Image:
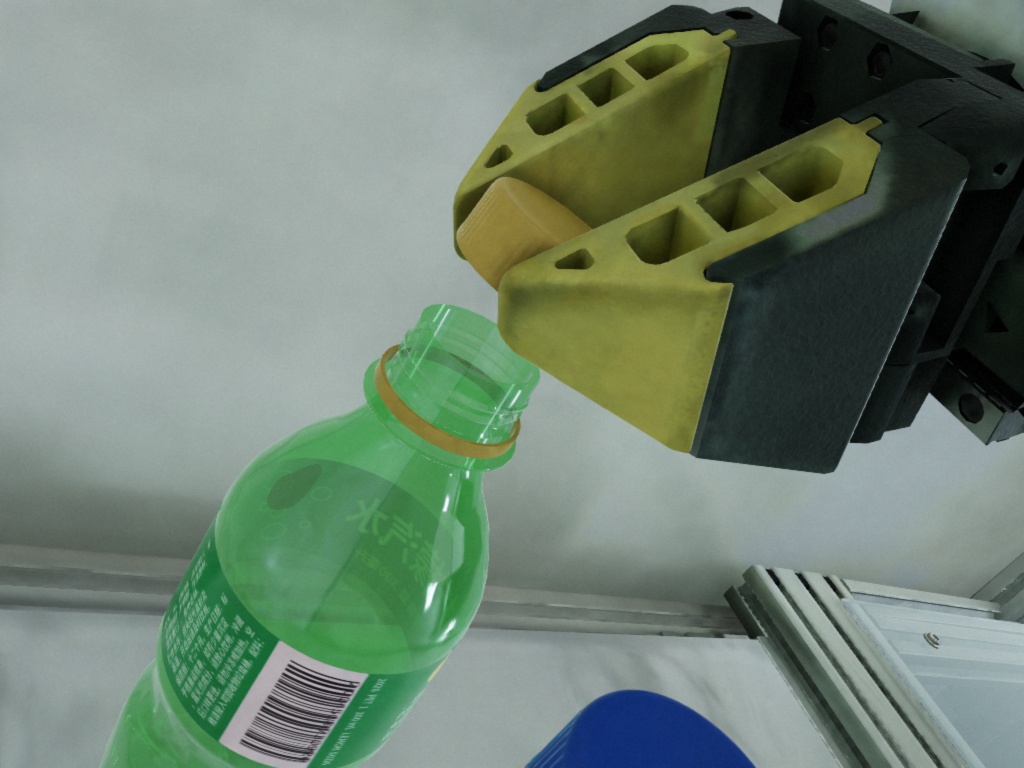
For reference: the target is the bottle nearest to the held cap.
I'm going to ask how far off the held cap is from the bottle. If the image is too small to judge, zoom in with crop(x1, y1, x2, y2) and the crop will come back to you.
crop(360, 170, 680, 490)
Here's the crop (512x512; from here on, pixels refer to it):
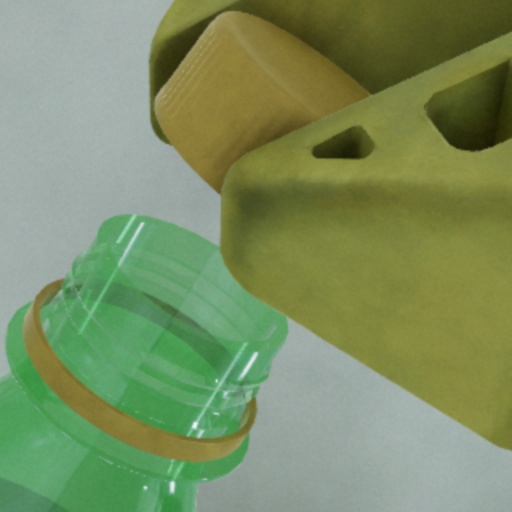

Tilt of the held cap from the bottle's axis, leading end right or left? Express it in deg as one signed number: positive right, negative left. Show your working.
Leading end at x=261, y=174
10 mm back along its center line: x=312, y=107
If it were straight, that would be at x=305, y=103
The difference has a component of 8.7 px right
At about 8.84 px/mm, that's 8.7 / 8.84 = 1.0 mm
Its top leans asin(1.0 / 10) = 6° that way, so its leading end points left
Answer: -6

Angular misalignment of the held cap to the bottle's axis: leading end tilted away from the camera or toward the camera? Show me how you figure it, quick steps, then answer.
If it were straight, the held cap would be seen about 71° from end-on
It's seen about 73° from end-on
Its top leans 73 - 71 = 2° away from the camera, so its leading end points toward the camera
Answer: toward

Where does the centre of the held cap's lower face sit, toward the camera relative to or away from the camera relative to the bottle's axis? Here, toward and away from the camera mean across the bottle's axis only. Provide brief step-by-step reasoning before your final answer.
Leading end at x=261, y=174, bottle at x=195, y=280
Gap along the axis ≈ 12.2 mm
Pushed straight on, it lands at x=210, y=256
Its miss has a component of 28.1 px away from the camera
Scale that way ≈ 3.42 px/mm
Offset = 28.1 / 3.42 = 8.2 mm
Answer: away

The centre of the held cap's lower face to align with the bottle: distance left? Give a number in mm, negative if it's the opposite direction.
0.1
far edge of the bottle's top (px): x=217, y=244
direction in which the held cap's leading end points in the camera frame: [-0.58, 0.71, 0.40]
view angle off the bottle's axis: 66 degrees
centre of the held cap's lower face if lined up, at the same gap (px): x=247, y=195
